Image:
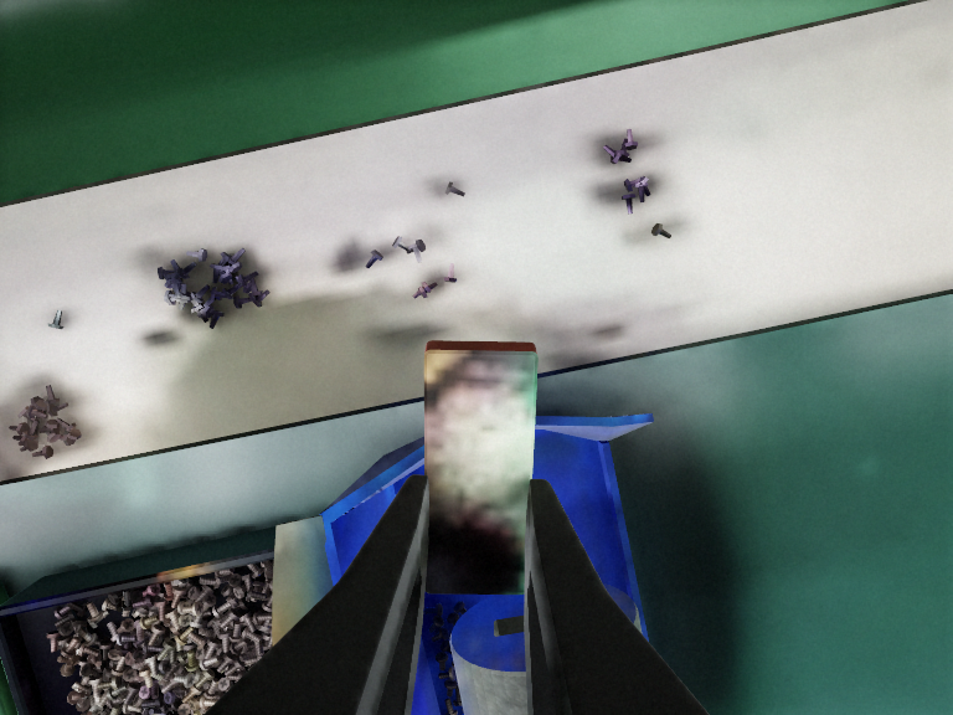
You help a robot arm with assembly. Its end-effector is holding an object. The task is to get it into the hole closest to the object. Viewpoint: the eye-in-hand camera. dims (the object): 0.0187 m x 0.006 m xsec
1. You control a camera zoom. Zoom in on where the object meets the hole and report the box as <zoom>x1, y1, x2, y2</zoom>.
<zoom>260, 215, 760, 715</zoom>
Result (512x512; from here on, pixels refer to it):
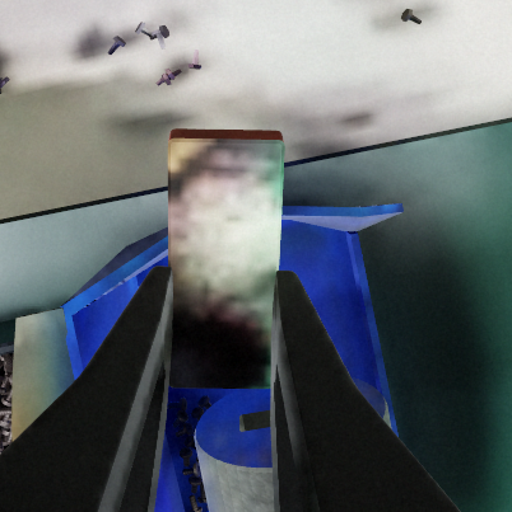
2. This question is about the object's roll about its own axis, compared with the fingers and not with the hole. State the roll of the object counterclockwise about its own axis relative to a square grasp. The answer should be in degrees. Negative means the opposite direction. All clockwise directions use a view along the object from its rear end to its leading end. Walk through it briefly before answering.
Across its leading end, its midline runs from (169, 379) to (272, 380)
Square in the fingers, that would run from (169, 378) to (272, 381)
So it's rolled about 2° counterclockwise
Final answer: 2
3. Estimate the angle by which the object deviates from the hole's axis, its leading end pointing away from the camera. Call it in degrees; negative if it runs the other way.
13
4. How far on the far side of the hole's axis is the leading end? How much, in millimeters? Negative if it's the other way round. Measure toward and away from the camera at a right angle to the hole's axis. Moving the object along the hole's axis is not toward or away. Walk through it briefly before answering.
Leading end at (220, 380), hole at (289, 414)
Gap along the axis ≈ 13.1 mm
Pushed straight in, it lands at (234, 447)
Its miss has a component of 20.9 px closer to the camera
Scale that way ≈ 2.54 px/mm
Offset = 20.9 / 2.54 = 8.2 mm
Final answer: -8.2
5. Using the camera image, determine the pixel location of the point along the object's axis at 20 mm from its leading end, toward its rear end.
(222, 282)
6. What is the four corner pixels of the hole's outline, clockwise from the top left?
(239, 415), (337, 398), (341, 414), (239, 432)
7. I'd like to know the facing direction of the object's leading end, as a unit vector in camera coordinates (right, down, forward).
[-0.02, 0.95, 0.33]
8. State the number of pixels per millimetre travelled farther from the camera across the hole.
2.4
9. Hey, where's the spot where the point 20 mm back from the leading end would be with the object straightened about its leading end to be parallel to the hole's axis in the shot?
(199, 274)
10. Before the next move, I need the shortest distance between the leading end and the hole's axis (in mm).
14.1
